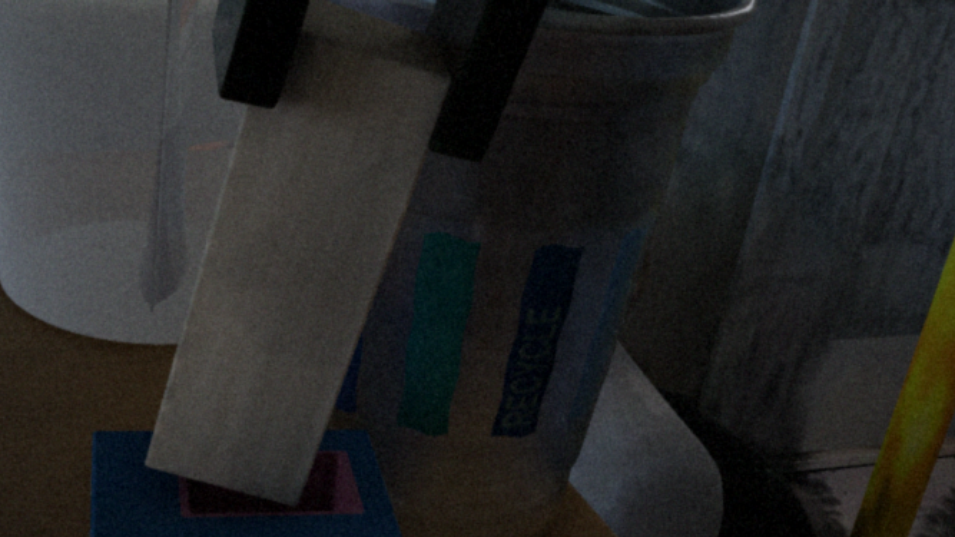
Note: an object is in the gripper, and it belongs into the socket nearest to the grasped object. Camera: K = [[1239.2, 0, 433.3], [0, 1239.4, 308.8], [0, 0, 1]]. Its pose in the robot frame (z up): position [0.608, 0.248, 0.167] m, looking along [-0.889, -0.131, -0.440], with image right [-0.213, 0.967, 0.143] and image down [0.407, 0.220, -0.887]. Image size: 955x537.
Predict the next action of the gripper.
Swing the object's upper end 10.2 deg left and 5.8 deg away from the camera, pivoting on its bottom. Roll it 13.1 deg counterclockwise, as seen from its upper end. Shift the object 6.8 mm right. Then slide it straight in.

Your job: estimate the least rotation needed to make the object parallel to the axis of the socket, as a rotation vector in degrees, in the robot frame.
[12, -3, 0]

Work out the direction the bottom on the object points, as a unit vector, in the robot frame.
[-0.04, -0.20, -0.98]

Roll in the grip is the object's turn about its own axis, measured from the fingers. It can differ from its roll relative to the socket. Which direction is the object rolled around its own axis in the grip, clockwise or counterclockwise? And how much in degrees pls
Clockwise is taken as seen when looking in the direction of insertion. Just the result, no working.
clockwise, 11.8 deg

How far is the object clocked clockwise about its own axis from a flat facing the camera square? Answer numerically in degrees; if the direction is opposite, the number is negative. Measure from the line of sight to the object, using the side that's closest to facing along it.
-2.3

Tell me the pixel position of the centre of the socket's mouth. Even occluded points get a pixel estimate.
(268, 482)

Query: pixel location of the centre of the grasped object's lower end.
(228, 459)

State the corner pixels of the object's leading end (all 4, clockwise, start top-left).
(162, 411), (306, 451), (296, 509), (143, 467)

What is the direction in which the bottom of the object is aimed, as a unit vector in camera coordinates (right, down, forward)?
[-0.32, 0.81, 0.50]

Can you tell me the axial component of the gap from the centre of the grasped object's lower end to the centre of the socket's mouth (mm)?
4.0 mm

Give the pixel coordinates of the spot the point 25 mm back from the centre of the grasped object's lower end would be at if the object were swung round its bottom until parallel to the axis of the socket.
(239, 321)

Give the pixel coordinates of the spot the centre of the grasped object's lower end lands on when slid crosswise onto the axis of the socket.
(270, 461)

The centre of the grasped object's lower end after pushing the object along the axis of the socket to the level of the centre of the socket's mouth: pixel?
(226, 479)
